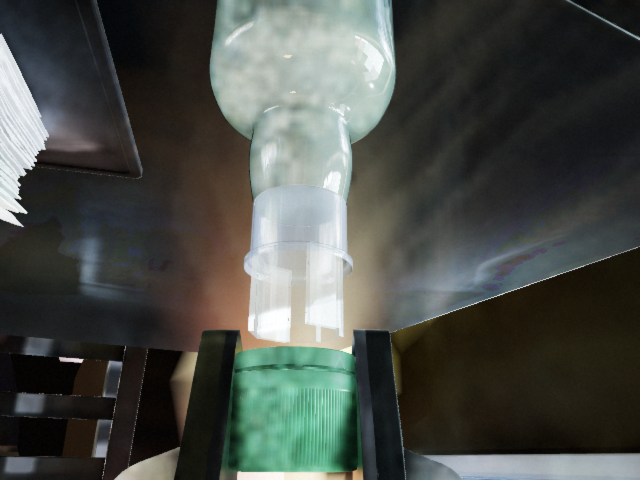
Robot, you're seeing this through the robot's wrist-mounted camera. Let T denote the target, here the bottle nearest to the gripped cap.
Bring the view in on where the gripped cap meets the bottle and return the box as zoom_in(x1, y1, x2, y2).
zoom_in(180, 210, 450, 480)
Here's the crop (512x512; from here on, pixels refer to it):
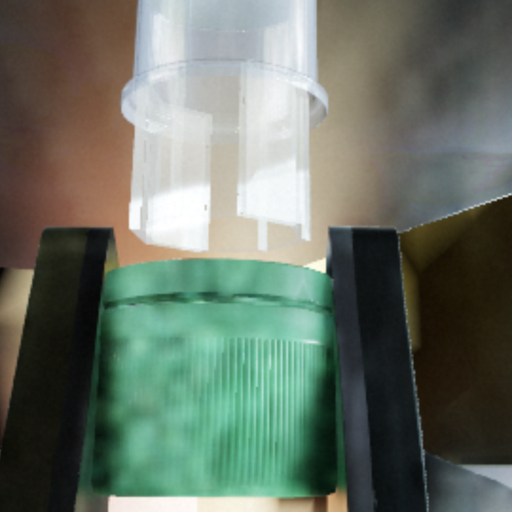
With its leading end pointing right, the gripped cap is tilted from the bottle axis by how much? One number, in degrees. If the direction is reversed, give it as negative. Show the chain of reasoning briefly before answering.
Leading end at [218, 281]
20 mm back along its center line: [213, 484]
If it were straight, that would be at [213, 484]
The difference has a component of 0.4 px right
At about 10.05 px/mm, that's 0.4 / 10.05 = 0.0 mm
Its back end leans asin(0.0 / 20) = 0° that way
Answer: 0
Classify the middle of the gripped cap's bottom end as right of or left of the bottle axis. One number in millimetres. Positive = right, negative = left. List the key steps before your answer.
Leading end at [218, 281], bottle at [221, 234]
Gap along the axis ≈ 5.7 mm
Pushed straight on, it lands at [219, 229]
Its miss has a component of 2.3 px left
Scale that way ≈ 9.02 px/mm
Offset = 2.3 / 9.02 = 0.3 mm
Answer: -0.3
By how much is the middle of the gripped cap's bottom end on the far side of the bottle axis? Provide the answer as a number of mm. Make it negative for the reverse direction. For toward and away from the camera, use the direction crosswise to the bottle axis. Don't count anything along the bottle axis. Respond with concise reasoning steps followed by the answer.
Leading end at [218, 281], bottle at [221, 234]
Gap along the axis ≈ 5.7 mm
Pushed straight on, it lands at [219, 229]
Its miss has a component of 5.3 px toward the camera
Scale that way ≈ 2.0 px/mm
Offset = 5.3 / 2.0 = 2.6 mm
Answer: -2.6
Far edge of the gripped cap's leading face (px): [217, 300]
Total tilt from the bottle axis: 0°
